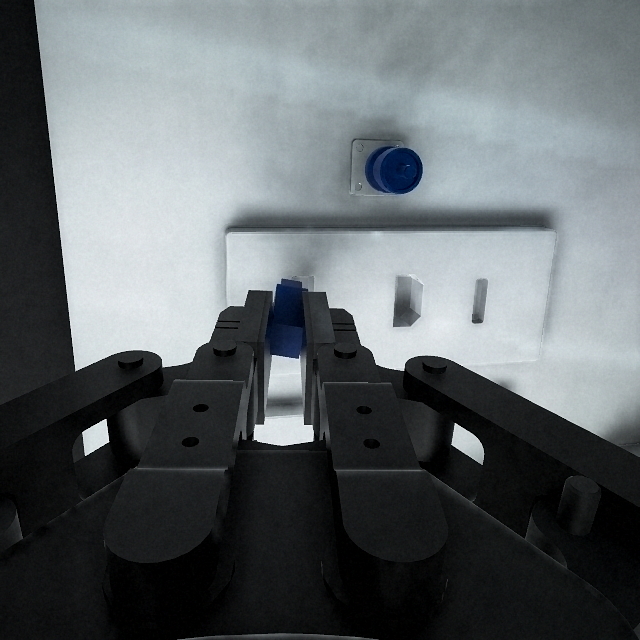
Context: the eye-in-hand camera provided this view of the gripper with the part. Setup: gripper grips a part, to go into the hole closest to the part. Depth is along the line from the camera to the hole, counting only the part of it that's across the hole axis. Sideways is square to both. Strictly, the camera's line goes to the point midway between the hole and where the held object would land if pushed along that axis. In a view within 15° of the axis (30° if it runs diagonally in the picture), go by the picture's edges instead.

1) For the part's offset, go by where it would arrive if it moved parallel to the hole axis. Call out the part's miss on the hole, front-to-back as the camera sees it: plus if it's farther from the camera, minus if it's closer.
-5.1 mm
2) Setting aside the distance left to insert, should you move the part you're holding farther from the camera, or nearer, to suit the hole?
Farther
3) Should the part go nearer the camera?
No
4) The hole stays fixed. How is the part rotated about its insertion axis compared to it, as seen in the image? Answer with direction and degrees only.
clockwise 9 degrees
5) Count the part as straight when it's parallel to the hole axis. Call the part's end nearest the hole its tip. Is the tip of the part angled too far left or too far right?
Too far right
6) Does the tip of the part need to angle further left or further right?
Further left
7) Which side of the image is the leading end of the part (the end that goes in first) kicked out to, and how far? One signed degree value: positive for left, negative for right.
-11°
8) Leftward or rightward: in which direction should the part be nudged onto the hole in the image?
Rightward
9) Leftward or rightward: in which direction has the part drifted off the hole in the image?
Leftward
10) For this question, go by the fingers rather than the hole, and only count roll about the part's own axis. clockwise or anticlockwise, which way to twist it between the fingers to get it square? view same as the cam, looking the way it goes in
anticlockwise
